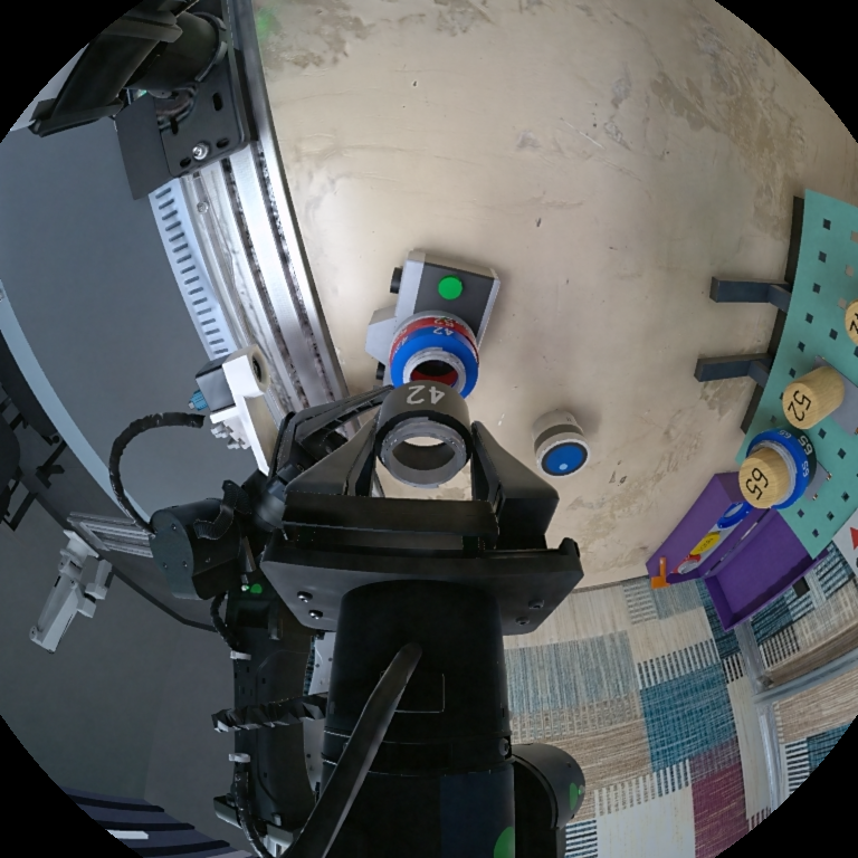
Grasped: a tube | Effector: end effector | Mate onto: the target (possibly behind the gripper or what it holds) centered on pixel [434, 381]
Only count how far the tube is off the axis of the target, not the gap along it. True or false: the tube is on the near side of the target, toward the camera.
True
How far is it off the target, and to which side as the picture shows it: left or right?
5.1 mm to the left
